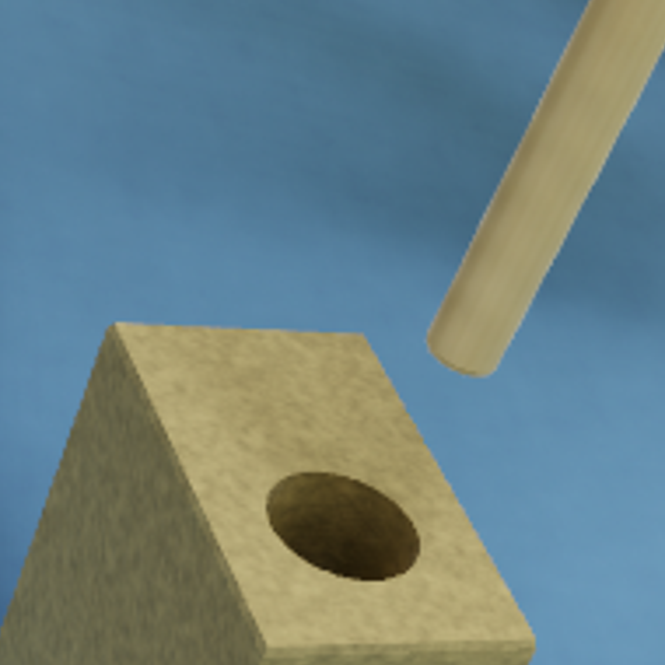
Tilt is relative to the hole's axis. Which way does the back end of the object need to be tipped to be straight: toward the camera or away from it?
The back end needs to be tipped toward the camera.
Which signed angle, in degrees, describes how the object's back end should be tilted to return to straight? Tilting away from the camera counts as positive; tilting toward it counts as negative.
-8.4°
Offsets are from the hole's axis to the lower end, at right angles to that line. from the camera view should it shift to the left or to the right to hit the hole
to the left
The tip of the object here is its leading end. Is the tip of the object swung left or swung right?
It's swung left.
